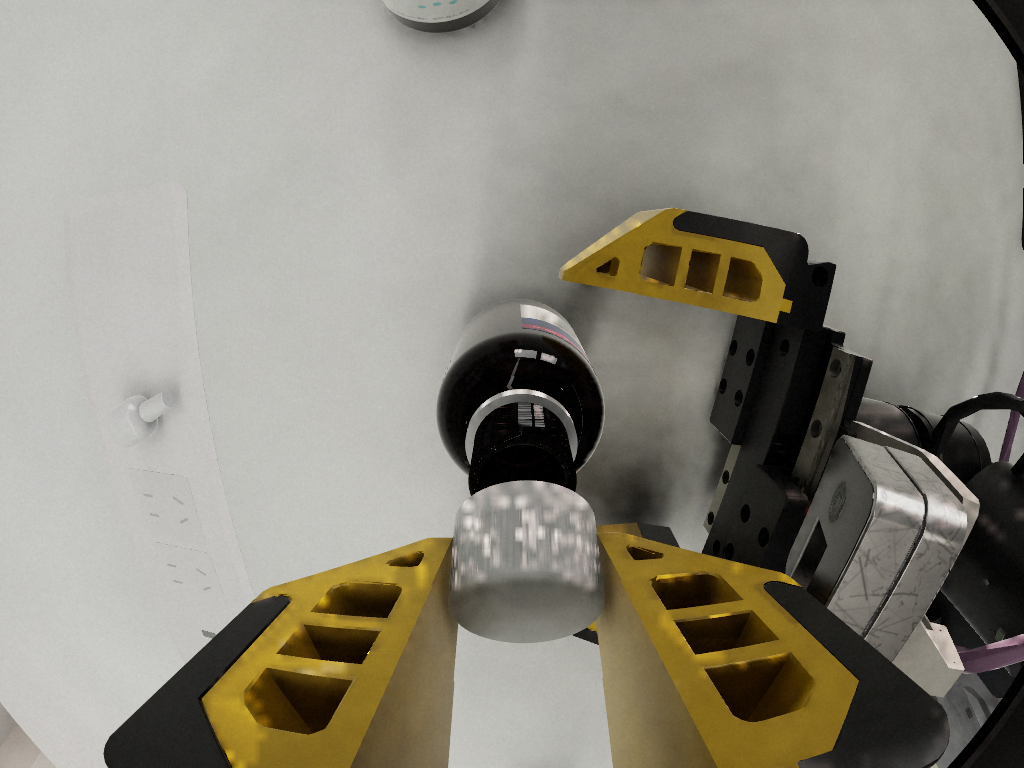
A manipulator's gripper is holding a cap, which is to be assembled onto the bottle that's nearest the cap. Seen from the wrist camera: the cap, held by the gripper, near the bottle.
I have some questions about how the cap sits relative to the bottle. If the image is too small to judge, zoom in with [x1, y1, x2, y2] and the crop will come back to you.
[390, 340, 690, 640]
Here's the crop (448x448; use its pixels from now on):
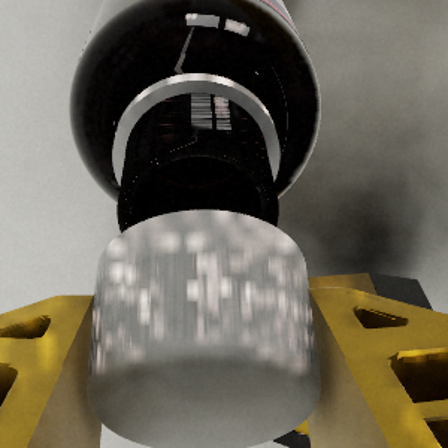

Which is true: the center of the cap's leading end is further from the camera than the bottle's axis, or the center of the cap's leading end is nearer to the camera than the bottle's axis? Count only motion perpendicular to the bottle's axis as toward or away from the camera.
further

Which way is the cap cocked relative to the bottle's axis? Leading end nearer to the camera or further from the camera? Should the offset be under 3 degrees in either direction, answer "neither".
nearer

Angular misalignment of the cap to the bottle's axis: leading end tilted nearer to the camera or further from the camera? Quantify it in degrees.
18 degrees nearer
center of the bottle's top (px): (198, 214)
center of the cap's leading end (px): (201, 278)
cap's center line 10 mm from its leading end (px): (202, 342)
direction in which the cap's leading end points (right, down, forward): [0.00, -0.60, 0.80]

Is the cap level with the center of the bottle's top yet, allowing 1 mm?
no
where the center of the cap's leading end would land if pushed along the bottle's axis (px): (199, 230)
